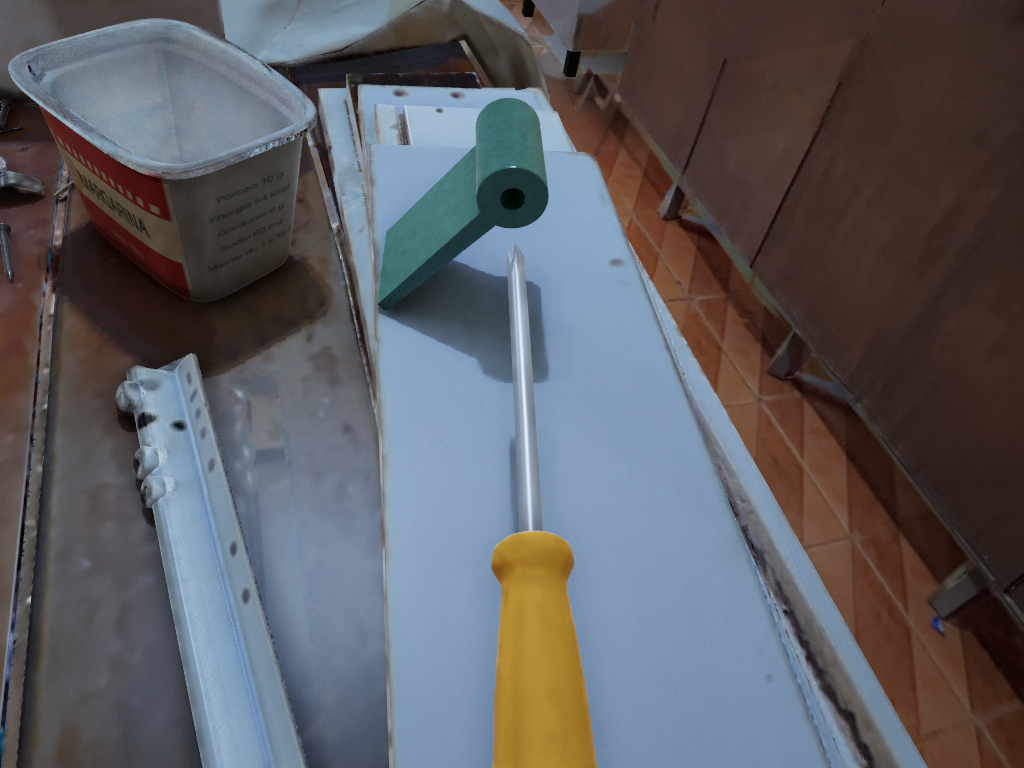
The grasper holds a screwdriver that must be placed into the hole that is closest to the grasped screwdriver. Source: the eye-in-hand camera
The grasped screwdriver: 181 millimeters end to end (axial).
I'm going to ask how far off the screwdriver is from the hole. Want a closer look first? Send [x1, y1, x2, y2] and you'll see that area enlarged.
[400, 110, 610, 320]
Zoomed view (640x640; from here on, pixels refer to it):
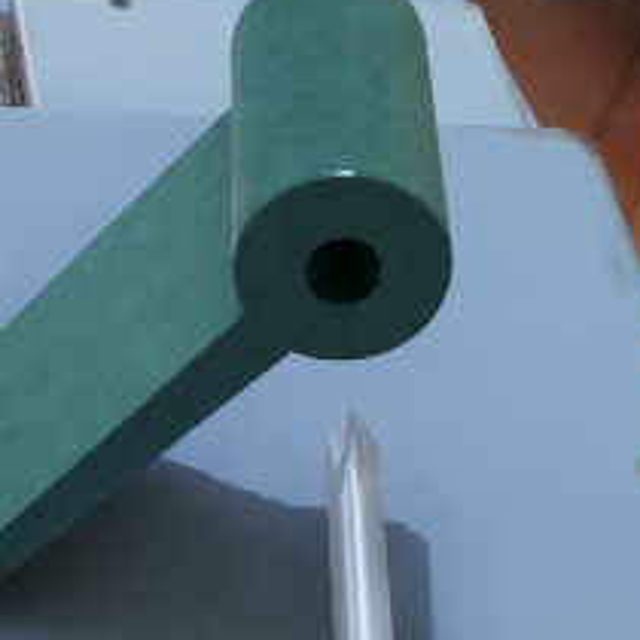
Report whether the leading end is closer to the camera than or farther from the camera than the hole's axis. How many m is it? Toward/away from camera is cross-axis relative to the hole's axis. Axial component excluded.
0.0017 m closer
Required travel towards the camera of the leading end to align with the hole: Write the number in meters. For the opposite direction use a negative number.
-0.0017
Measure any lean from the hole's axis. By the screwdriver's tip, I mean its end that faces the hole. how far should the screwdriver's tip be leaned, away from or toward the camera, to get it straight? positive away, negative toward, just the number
+5°
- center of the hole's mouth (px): (343, 272)
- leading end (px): (349, 409)
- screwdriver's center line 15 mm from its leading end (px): (356, 530)
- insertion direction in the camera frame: [-0.04, -0.75, 0.67]
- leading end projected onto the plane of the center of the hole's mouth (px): (339, 257)
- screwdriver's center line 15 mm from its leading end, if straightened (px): (356, 517)
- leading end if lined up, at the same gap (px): (353, 424)
